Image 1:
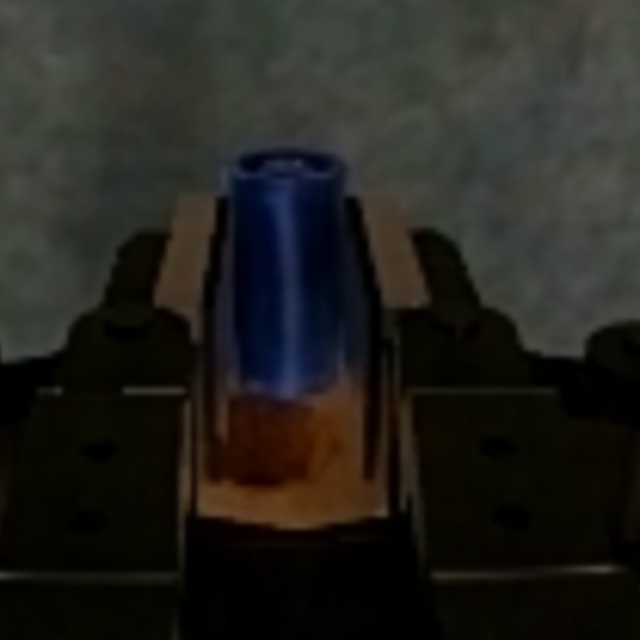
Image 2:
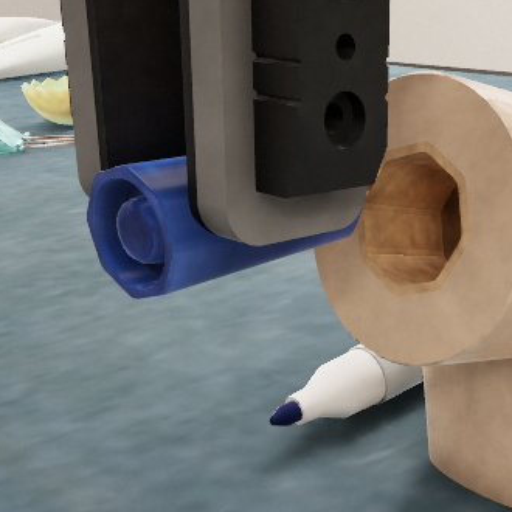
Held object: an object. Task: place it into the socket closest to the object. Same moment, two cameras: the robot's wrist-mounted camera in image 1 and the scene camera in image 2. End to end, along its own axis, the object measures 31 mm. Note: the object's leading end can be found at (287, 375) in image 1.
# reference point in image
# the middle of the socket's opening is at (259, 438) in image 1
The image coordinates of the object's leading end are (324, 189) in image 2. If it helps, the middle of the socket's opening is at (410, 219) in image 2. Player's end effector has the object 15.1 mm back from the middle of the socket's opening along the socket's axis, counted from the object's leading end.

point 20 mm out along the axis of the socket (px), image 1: (266, 335)
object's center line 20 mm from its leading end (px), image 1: (286, 242)
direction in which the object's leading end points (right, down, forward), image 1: [0.00, 0.98, 0.19]
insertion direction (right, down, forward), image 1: [-0.06, 0.90, 0.43]
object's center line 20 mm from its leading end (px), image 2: (207, 216)
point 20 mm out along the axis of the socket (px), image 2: (309, 210)
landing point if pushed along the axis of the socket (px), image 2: (398, 198)
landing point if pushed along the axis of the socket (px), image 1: (281, 452)

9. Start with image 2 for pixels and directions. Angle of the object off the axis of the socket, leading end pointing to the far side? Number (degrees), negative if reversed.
+2

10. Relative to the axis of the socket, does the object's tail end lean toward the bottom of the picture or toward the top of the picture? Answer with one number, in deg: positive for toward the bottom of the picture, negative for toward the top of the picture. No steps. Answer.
+15

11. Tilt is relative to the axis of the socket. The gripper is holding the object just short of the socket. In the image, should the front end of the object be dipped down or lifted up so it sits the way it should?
down

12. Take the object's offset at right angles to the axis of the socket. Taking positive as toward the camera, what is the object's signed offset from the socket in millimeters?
-3 mm

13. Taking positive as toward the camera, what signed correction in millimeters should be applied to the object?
+3 mm
